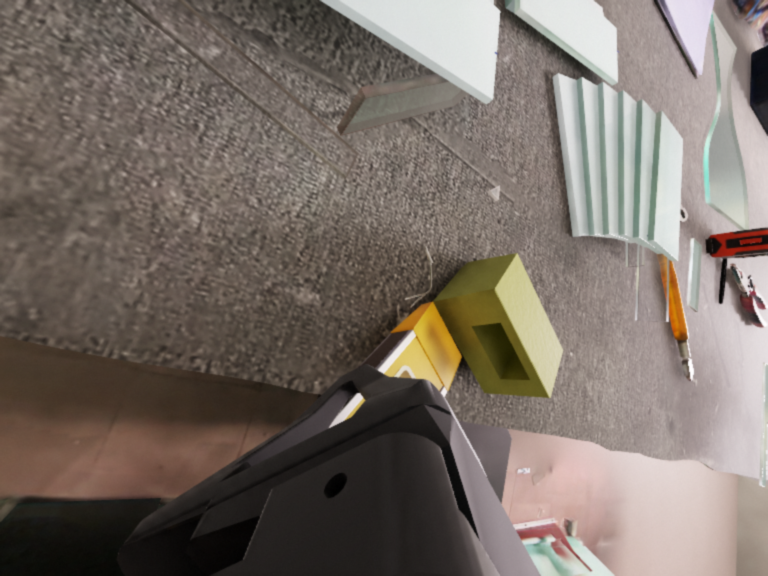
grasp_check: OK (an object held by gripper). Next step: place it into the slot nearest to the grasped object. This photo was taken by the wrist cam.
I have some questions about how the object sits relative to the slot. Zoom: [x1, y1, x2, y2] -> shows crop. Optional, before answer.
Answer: [370, 180, 600, 410]
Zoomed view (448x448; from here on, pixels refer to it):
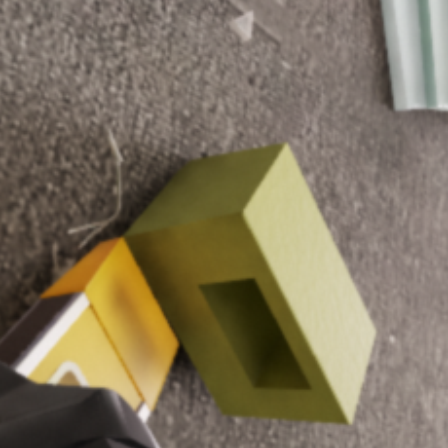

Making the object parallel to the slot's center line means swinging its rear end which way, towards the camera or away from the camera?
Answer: Away

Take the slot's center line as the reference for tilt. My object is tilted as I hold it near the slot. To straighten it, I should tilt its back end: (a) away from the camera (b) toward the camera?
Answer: a

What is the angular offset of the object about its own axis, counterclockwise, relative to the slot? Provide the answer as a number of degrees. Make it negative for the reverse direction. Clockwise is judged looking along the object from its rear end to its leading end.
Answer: 0.4

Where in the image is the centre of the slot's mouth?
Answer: (254, 336)

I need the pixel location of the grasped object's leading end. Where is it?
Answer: (140, 292)

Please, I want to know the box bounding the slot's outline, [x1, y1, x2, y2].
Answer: [197, 278, 312, 389]

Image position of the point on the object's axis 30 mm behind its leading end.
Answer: (94, 354)

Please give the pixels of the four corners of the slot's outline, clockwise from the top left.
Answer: (197, 284), (254, 278), (312, 389), (253, 388)

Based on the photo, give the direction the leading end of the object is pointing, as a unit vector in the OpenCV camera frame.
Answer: [0.56, -0.45, 0.69]

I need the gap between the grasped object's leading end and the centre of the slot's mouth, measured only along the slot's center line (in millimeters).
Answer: 9.2 mm

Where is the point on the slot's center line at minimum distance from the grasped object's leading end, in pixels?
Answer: (244, 357)

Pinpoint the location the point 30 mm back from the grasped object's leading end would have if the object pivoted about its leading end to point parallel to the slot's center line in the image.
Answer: (92, 359)

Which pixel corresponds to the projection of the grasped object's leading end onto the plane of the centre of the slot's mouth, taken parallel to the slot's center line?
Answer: (153, 275)
